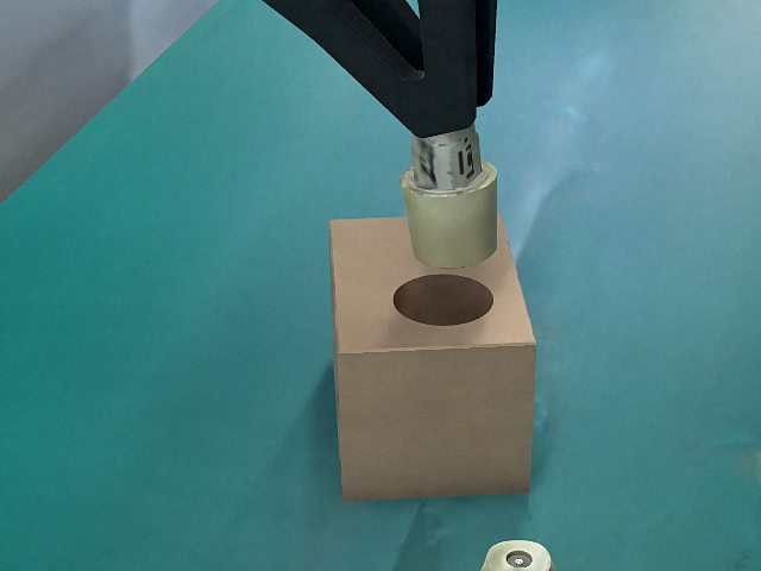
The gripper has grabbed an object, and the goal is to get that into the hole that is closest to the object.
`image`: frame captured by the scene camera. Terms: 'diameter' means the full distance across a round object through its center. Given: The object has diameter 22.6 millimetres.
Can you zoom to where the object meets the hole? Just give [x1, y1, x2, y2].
[290, 120, 590, 420]
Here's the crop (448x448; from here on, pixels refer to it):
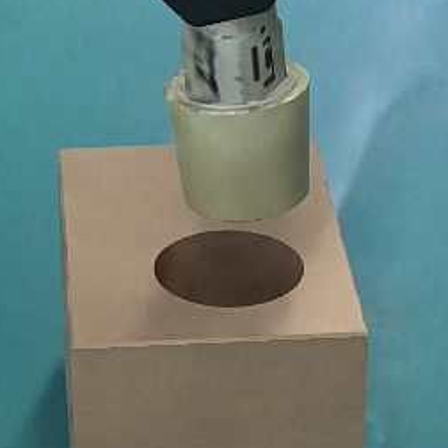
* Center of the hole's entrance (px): (228, 267)
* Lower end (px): (246, 194)
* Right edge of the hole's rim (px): (304, 268)
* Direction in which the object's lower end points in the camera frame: [0.10, 0.88, 0.47]
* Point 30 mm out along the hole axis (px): (230, 99)
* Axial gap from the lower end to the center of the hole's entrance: 10.5 mm
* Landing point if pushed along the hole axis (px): (245, 250)
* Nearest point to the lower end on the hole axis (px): (229, 210)
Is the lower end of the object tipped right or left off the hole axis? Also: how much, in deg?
Right, 5°
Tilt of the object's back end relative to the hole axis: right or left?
Left
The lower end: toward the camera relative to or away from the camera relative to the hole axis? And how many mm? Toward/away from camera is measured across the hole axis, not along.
Away, 5.4 mm
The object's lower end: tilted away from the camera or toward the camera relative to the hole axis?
Toward
